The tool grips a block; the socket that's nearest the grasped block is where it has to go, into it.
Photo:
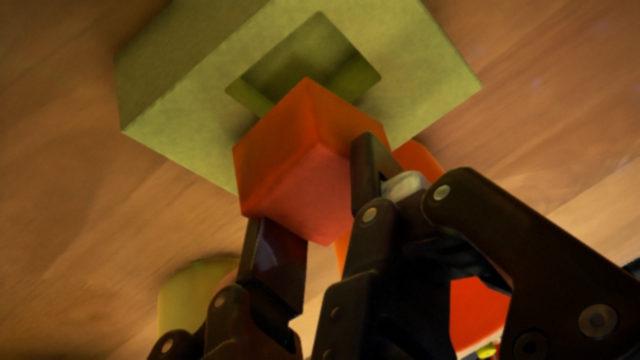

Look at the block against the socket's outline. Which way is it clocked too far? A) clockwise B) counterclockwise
B
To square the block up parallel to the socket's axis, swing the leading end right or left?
Left
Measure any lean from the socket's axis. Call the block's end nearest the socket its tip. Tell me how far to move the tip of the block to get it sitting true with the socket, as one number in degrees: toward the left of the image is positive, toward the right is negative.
6.1°
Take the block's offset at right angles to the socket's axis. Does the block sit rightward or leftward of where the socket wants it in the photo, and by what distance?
Leftward, 6 mm
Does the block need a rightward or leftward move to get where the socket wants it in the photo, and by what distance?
Rightward, 6 mm
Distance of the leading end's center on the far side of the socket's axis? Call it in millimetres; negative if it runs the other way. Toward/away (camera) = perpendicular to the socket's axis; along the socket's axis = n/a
16
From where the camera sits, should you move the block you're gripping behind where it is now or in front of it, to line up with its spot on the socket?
In front
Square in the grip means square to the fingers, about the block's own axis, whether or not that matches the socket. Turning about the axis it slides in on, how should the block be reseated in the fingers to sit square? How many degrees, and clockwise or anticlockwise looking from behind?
9.5 degrees clockwise
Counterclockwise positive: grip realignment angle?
-9.5°
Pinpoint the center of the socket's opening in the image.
[306, 84]
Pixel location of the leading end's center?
[308, 135]
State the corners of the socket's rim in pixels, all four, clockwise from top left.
[221, 90], [319, 8], [385, 77], [296, 144]
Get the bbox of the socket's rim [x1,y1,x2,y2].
[221, 8, 385, 144]
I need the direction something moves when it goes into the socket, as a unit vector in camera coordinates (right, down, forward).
[-0.28, -0.73, 0.62]
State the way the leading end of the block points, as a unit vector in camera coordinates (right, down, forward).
[-0.18, -0.77, 0.62]
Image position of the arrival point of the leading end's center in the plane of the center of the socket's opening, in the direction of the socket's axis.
[304, 124]
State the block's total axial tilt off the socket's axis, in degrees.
6.1
